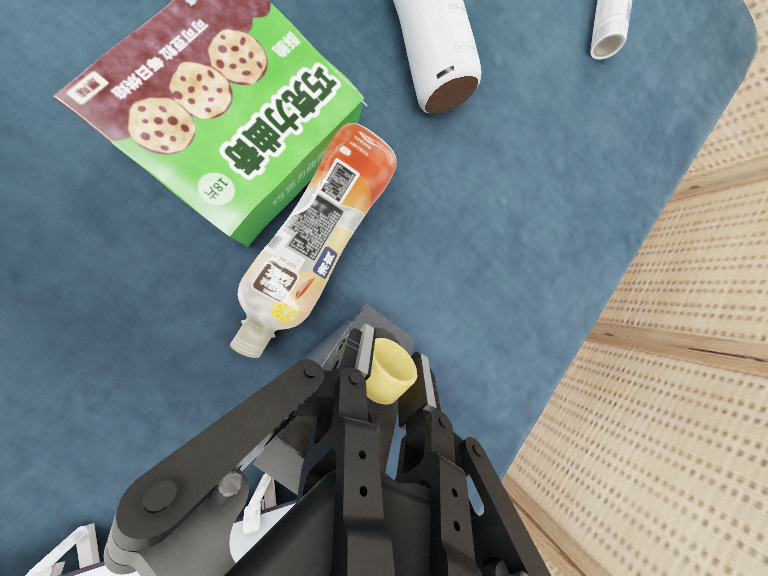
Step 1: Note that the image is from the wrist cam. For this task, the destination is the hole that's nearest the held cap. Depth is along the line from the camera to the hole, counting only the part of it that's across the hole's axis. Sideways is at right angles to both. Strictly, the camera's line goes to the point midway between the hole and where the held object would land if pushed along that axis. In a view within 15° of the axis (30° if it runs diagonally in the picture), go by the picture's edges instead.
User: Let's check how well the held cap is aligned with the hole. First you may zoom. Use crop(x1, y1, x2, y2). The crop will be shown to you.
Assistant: crop(300, 340, 450, 490)
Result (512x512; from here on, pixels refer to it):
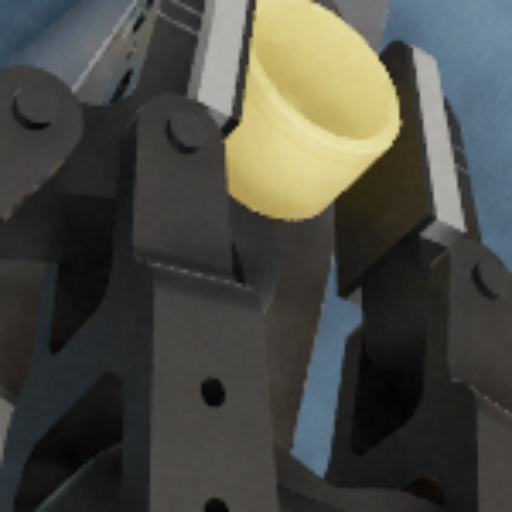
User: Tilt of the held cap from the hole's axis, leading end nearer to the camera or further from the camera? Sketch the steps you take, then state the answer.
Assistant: If it were straight, the held cap would be seen about 48° from end-on
It's seen about 51° from end-on
Its tail end leans 51 - 48 = 3° further from the camera, so its leading end points nearer to the camera
=> nearer
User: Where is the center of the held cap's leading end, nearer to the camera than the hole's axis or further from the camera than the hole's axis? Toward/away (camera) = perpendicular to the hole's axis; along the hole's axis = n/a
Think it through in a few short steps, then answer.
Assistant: Leading end at [259, 138], hole at [202, 236]
Gap along the axis ≈ 19.5 mm
Pushed straight in, it lands at [199, 200]
Its miss has a component of 21.5 px further from the camera
Scale that way ≈ 4.58 px/mm
Offset = 21.5 / 4.58 = 4.7 mm
=> further
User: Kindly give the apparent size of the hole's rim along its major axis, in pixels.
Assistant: 194 px
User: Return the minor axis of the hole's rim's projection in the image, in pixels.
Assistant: 146 px
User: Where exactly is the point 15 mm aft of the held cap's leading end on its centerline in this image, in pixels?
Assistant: [309, 81]
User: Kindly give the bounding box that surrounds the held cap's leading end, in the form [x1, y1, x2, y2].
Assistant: [179, 63, 333, 223]
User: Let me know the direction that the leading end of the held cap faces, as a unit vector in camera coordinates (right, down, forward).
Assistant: [-0.55, 0.75, 0.38]
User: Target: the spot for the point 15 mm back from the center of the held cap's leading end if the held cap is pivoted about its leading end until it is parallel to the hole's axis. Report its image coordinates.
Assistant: [309, 85]
